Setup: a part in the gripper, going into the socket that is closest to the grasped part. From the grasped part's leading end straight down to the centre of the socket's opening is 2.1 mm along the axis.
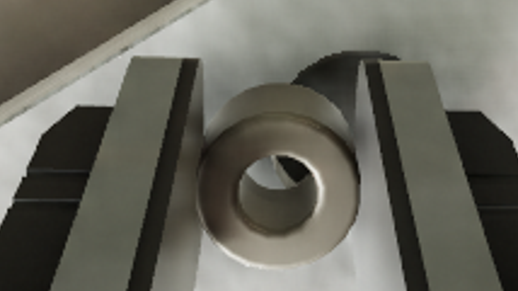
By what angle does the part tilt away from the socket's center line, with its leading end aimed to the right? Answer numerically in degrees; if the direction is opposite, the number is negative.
2

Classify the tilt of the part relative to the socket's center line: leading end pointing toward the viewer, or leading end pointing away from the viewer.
Toward

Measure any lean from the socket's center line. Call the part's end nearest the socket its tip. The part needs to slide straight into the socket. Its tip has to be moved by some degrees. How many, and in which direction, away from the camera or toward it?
4 degrees, away from the camera.
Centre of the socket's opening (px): (359, 137)
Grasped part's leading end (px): (278, 153)
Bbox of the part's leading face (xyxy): [202, 80, 354, 224]
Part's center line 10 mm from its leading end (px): (278, 192)
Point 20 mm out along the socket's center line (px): (382, 201)
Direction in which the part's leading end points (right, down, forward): [-0.05, -0.21, 0.98]
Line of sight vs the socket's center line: 18 degrees
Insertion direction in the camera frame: [-0.07, -0.13, 0.99]
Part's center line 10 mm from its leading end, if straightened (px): (280, 184)
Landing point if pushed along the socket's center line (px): (278, 147)
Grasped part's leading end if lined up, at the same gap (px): (361, 143)
